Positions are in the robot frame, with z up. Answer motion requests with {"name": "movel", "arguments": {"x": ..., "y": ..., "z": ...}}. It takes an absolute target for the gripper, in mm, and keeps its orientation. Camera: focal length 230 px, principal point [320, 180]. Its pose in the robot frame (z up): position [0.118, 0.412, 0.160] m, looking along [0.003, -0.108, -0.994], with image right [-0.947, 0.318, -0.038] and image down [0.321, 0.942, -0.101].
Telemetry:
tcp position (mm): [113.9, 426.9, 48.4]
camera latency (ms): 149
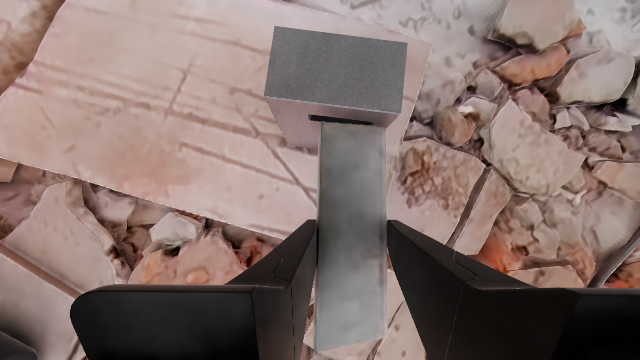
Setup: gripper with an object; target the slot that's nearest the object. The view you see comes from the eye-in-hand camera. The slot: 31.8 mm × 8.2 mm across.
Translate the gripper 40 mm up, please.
{"name": "movel", "arguments": {"x": 113.9, "y": 426.9, "z": 88.4}}
